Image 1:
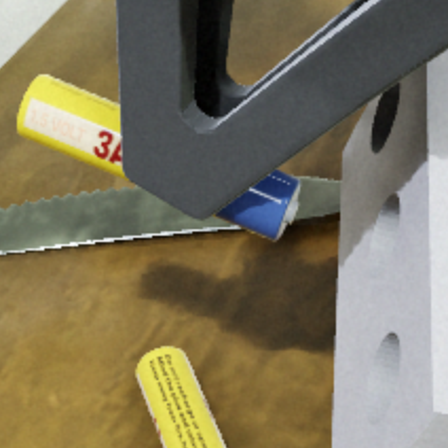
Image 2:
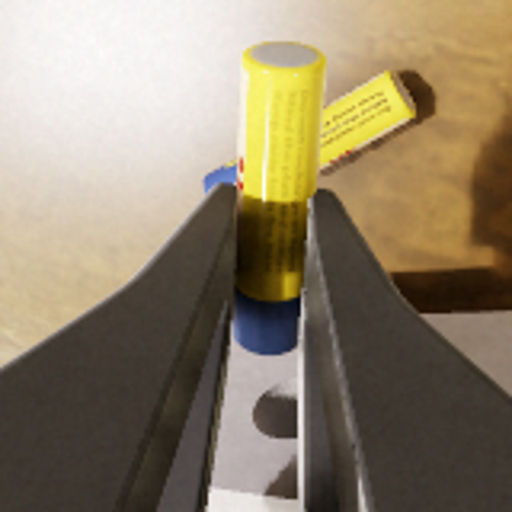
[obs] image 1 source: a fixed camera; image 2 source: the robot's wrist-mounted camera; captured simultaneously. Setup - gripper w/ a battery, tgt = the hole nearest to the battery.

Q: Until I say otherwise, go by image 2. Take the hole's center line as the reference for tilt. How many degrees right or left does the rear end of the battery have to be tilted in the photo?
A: 18.6° left.
